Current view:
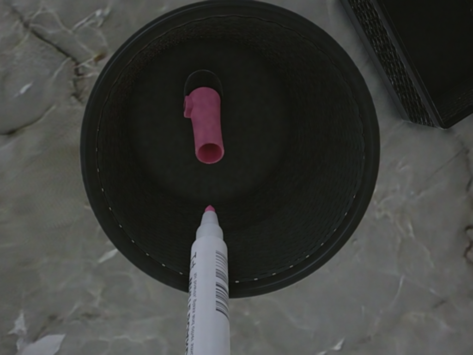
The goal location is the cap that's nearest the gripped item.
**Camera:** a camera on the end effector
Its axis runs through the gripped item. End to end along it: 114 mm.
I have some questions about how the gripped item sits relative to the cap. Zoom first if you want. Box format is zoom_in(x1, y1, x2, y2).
zoom_in(130, 90, 350, 310)
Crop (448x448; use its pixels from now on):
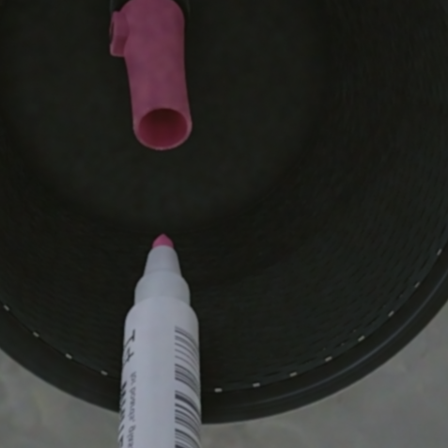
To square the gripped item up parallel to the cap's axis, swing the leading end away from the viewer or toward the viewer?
toward
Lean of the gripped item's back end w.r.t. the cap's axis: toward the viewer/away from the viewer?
toward
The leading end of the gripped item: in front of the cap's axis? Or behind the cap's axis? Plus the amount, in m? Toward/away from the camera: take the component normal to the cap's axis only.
behind, 0.0014 m
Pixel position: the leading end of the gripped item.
[163, 236]
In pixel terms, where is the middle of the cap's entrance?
[162, 127]
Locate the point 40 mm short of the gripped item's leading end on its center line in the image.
[160, 395]
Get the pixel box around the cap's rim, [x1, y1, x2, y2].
[138, 108, 187, 147]
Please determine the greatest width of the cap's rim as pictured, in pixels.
50 px
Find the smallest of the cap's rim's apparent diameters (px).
39 px
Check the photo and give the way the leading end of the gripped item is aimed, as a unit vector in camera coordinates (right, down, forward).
[-0.03, -0.50, 0.87]
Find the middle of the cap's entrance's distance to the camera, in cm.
20.4 cm
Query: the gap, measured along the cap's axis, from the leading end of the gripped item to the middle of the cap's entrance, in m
0.0275 m
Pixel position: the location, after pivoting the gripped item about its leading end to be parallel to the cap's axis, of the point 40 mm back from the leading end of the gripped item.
[183, 432]
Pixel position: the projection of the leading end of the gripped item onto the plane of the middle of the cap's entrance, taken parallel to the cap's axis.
[152, 134]
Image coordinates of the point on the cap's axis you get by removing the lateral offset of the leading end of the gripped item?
[174, 229]
